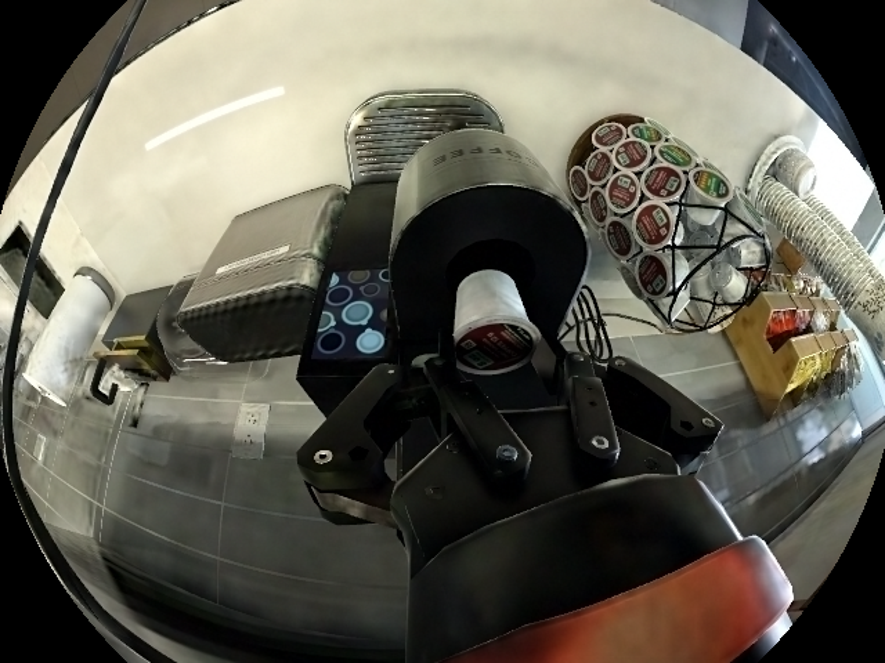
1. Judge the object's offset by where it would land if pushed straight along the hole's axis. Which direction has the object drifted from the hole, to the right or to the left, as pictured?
It has drifted to the left.
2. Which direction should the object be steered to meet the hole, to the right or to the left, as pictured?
It should be steered to the right.
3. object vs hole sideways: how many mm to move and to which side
4.8 mm, right
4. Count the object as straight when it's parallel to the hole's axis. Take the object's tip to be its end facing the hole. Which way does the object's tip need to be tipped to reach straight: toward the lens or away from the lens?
Toward the lens, by 4°.
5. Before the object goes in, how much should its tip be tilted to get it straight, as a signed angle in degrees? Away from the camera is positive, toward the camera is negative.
-4°
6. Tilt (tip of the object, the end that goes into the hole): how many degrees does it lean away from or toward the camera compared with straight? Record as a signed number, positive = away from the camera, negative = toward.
4°
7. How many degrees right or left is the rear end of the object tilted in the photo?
2° left.
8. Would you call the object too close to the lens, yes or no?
No
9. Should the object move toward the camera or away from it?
toward
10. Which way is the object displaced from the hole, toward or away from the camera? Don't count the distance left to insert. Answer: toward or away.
away
